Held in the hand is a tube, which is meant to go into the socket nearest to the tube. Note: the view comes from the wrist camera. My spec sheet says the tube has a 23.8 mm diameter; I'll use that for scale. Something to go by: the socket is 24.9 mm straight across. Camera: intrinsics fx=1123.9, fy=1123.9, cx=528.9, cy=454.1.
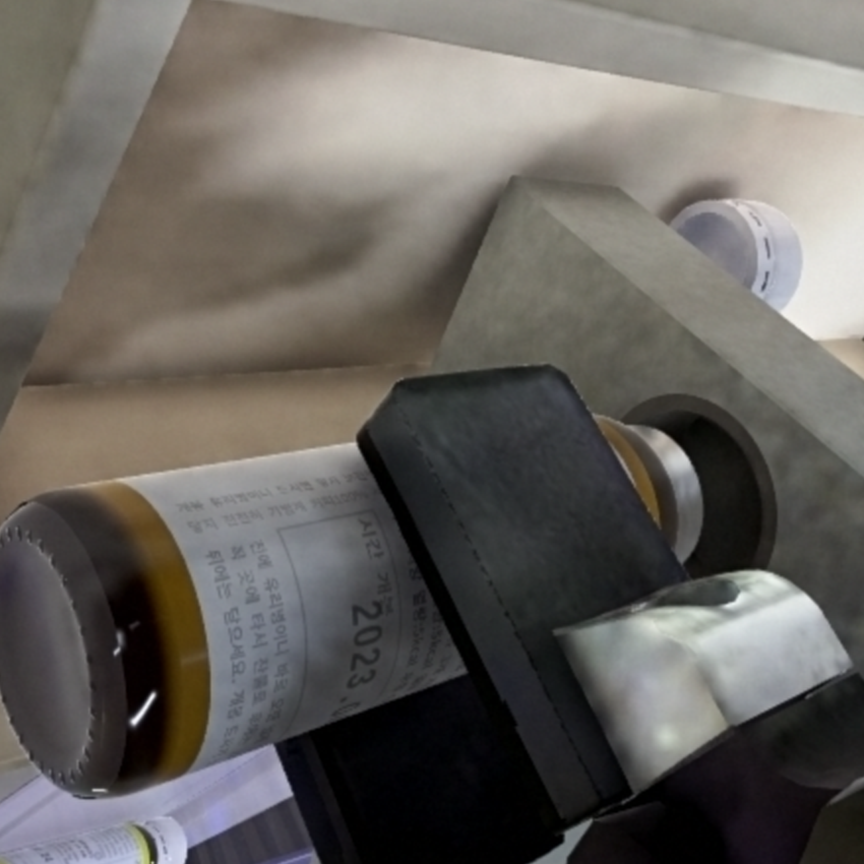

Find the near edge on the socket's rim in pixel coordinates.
(759, 490)

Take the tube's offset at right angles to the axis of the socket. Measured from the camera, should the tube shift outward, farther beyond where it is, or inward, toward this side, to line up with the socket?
Outward

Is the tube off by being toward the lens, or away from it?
Toward the lens, 4.6 mm.

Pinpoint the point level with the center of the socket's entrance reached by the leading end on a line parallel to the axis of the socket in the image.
(705, 487)

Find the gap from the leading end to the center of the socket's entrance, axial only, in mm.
12.9

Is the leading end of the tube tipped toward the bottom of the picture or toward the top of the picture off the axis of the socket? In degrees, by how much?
2° up

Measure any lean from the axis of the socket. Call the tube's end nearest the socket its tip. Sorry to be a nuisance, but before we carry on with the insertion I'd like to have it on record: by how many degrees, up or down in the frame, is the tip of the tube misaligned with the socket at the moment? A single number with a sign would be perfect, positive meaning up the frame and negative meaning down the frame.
+2°

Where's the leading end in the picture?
(640, 500)

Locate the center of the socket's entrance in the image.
(679, 506)

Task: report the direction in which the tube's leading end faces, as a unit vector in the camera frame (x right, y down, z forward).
[0.70, -0.13, 0.70]

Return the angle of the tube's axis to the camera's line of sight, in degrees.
40
